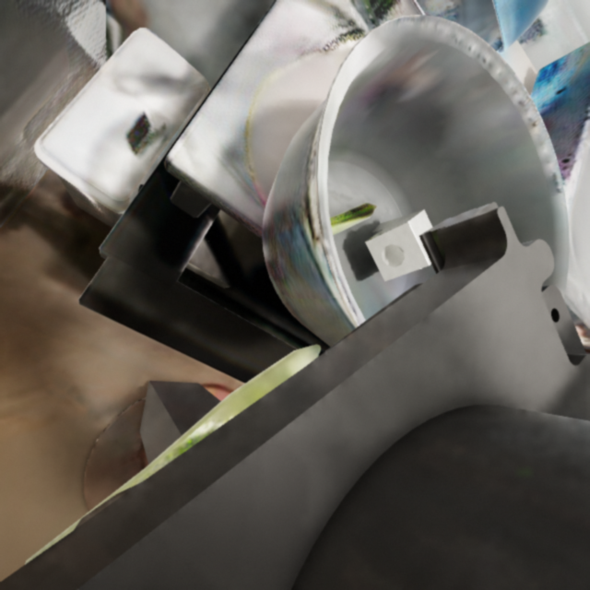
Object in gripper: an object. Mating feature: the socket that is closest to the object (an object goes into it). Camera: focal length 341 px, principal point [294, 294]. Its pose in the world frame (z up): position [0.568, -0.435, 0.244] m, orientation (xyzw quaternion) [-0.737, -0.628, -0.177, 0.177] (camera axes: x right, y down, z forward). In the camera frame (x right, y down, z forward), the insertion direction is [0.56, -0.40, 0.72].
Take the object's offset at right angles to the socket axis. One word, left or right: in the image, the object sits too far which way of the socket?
right

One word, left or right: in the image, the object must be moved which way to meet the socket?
left

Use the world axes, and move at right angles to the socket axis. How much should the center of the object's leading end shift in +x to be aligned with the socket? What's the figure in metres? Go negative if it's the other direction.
-0.0125

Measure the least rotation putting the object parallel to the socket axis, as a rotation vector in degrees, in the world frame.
[-4, -1, 1]

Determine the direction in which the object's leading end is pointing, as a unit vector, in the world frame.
[-0.28, 0.92, -0.28]

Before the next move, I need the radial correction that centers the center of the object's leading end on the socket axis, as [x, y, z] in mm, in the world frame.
[-12.5, -2.8, 2.9]

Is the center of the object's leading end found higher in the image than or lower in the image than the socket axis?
Lower

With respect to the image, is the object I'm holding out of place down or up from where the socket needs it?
down

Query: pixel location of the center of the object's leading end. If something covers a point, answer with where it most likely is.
[318, 347]

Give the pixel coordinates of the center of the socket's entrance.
[392, 255]

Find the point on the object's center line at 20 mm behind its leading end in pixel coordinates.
[295, 367]

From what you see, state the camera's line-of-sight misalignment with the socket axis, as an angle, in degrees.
27

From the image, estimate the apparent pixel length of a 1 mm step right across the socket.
1.3

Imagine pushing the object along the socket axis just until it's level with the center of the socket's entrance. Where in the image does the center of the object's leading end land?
[394, 271]

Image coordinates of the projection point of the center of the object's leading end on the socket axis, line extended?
[313, 325]
